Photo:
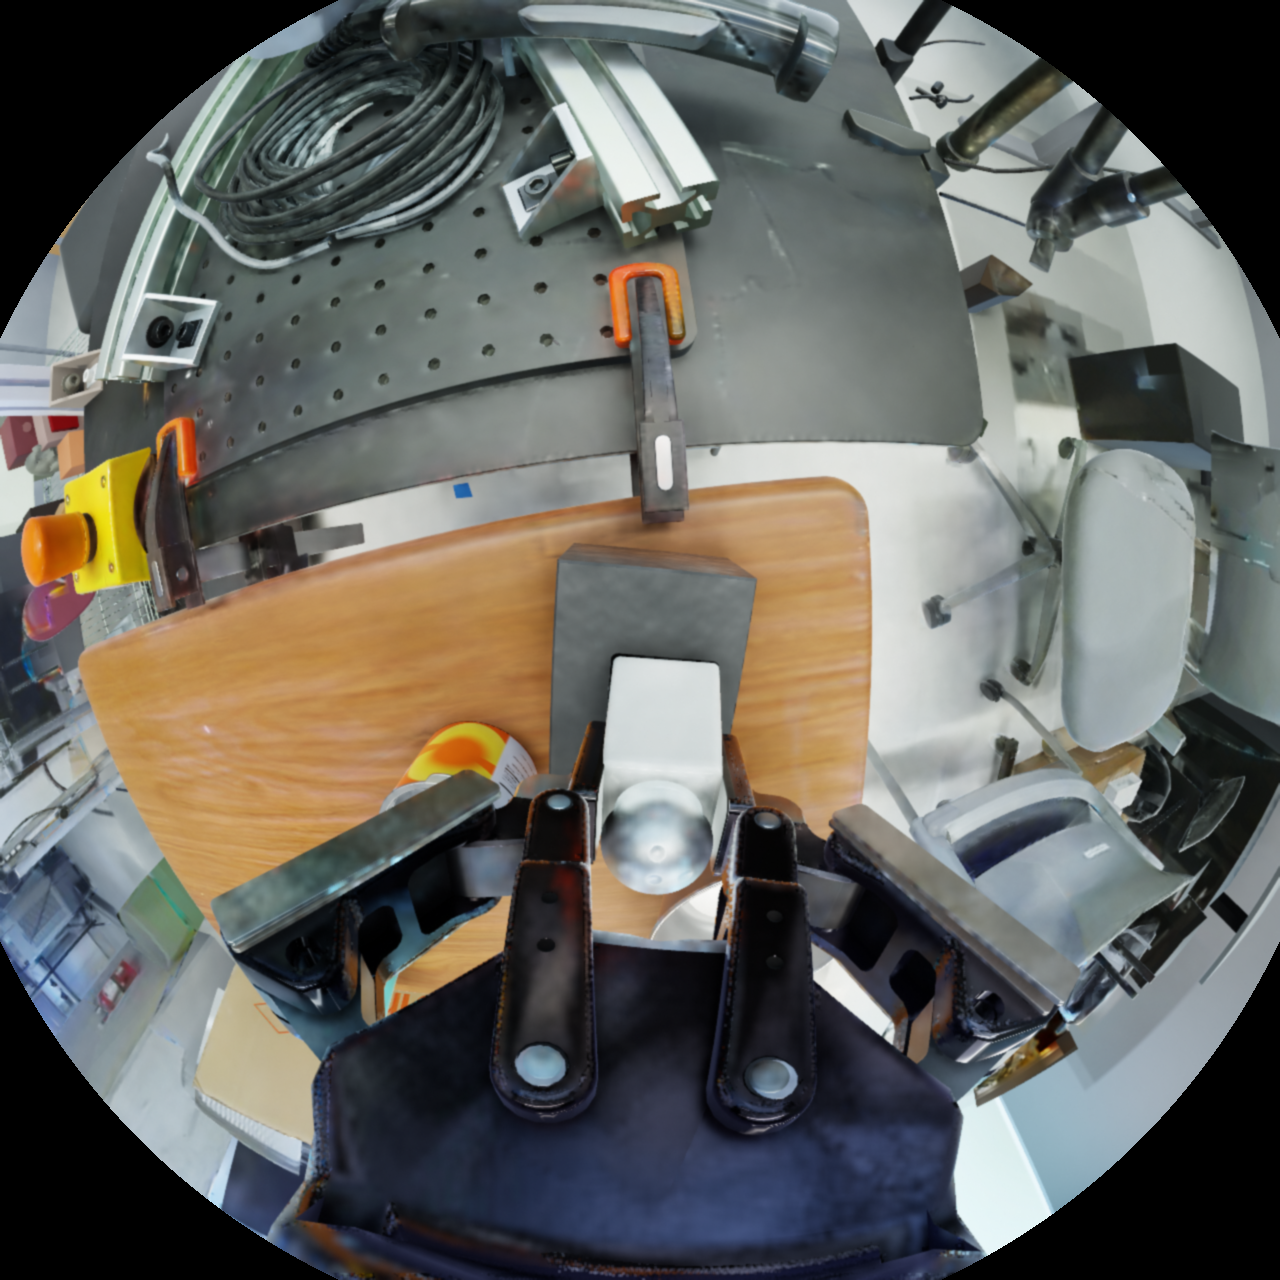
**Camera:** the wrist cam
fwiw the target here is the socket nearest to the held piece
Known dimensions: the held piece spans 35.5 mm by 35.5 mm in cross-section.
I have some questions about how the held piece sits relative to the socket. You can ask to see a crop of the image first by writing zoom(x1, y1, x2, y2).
zoom(500, 520, 860, 880)
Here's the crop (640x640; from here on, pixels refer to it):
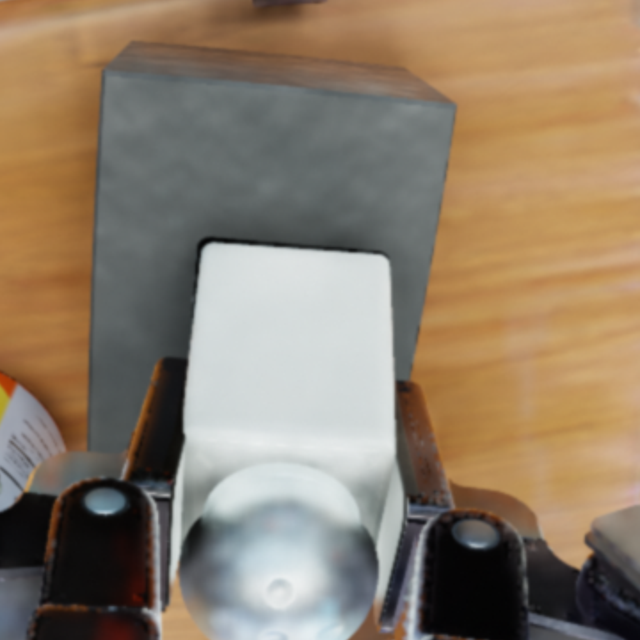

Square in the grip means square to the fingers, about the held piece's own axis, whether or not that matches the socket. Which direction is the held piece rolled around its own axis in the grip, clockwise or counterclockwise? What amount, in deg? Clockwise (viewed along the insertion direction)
counterclockwise, 1.7 deg

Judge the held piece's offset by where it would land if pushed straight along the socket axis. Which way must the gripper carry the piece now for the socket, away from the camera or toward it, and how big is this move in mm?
Away from the camera, 2.4 mm.

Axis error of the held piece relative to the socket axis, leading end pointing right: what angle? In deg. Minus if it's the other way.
5.5

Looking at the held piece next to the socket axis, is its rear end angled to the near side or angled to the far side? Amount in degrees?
far side, 2.9 deg

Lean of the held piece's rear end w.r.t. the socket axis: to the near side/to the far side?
far side

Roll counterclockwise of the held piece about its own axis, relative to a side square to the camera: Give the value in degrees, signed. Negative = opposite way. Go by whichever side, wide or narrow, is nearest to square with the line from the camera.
-2.1

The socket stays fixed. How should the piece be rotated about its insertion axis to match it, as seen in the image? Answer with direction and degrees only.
clockwise 2.5 degrees

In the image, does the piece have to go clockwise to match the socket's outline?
Yes.

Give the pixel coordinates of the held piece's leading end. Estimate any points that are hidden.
(289, 329)

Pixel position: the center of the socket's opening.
(284, 332)

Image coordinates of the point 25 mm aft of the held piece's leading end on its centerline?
(286, 399)

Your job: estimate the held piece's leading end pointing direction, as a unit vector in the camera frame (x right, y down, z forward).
[0.06, -0.36, 0.93]

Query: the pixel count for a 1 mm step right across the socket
5.0

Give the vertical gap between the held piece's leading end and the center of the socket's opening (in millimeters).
3.8 mm

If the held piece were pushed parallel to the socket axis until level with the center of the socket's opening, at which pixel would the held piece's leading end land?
(288, 321)

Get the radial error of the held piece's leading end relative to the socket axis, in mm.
2.6 mm
